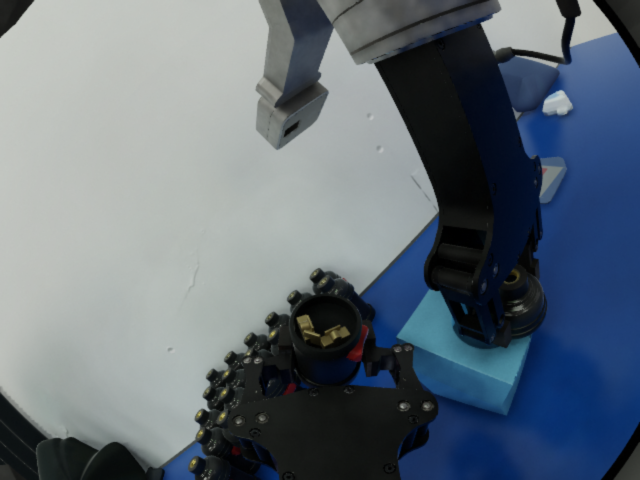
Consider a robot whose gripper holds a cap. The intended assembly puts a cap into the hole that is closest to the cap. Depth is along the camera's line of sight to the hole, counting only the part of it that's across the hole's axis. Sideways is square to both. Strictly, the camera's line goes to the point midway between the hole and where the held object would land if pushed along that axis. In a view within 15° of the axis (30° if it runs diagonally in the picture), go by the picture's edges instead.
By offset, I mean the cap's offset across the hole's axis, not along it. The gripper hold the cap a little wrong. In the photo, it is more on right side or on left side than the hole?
Right side

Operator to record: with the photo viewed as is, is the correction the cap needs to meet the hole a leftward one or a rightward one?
Leftward

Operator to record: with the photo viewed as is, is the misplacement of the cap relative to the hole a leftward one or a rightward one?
Rightward

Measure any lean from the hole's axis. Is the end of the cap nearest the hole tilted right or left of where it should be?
right

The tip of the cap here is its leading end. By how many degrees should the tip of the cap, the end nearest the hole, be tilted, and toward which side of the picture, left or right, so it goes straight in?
14° to the left

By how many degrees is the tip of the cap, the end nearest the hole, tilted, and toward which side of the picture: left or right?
14° to the right
